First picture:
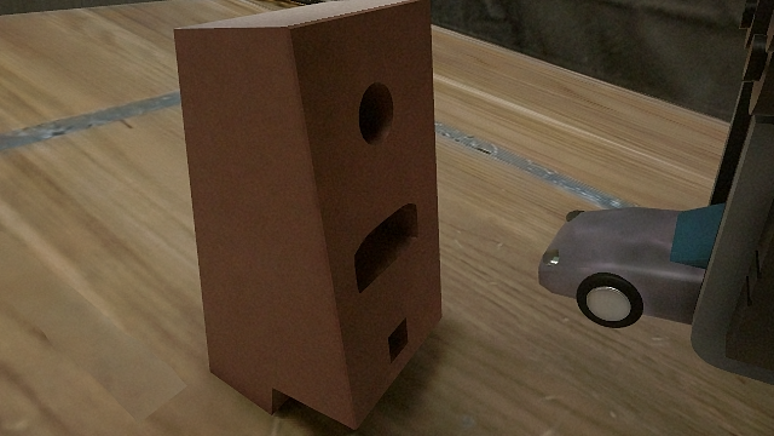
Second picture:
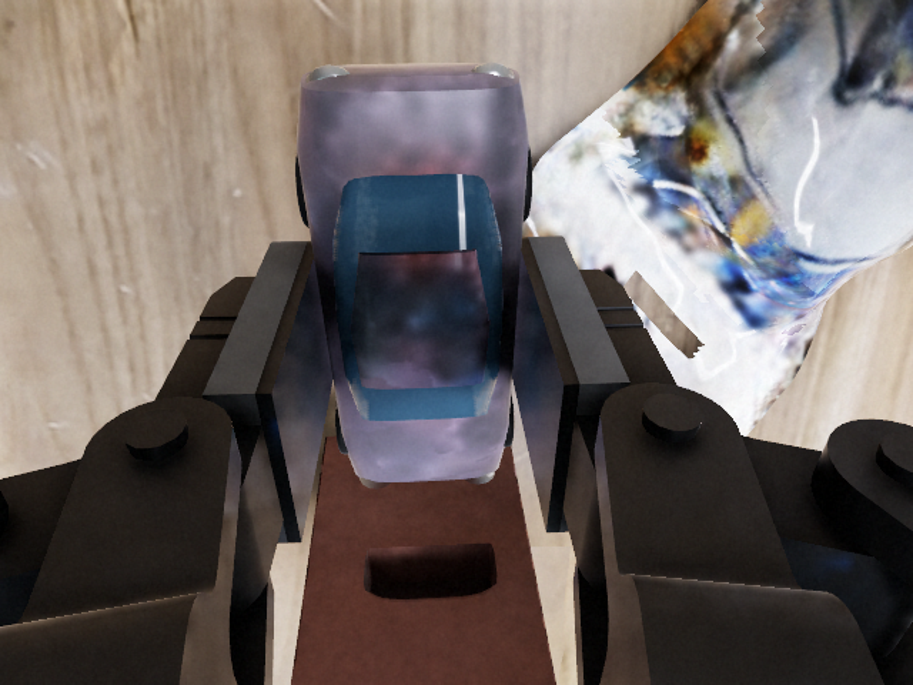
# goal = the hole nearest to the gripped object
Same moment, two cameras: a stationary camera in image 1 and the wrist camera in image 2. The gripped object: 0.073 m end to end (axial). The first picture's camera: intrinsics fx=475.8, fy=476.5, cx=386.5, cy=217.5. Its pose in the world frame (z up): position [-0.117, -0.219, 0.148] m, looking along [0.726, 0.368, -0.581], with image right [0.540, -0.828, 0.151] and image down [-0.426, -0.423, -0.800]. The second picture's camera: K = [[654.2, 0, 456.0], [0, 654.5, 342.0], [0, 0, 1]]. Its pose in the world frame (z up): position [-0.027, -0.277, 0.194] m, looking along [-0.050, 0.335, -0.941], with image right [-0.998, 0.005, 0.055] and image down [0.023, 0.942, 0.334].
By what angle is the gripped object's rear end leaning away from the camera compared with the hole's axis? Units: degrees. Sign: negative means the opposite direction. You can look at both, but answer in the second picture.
-4

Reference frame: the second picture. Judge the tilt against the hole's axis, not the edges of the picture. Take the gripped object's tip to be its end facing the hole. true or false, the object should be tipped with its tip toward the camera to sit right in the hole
true

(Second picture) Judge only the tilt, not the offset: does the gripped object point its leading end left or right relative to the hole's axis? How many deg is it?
0 deg

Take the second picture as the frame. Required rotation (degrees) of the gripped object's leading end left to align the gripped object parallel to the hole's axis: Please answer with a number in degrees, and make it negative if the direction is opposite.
0

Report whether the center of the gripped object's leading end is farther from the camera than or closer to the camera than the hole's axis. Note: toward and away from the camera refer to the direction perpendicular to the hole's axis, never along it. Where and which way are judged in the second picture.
closer

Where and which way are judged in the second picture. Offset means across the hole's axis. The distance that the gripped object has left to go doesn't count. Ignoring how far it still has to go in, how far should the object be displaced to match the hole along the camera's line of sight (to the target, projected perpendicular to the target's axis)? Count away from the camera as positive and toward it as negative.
+9 mm
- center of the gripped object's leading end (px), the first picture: (549, 246)
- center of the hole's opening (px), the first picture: (389, 241)
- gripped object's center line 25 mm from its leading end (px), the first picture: (688, 268)
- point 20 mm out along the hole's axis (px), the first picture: (458, 259)
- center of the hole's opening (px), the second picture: (430, 570)
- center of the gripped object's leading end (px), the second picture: (427, 476)
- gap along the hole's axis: 41 mm
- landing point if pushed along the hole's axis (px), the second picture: (431, 607)
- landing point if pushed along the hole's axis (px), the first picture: (386, 210)

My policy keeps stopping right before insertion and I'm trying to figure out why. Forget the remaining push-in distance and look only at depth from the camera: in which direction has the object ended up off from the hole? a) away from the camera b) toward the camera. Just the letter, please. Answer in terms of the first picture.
b

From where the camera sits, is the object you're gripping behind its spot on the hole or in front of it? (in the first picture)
In front
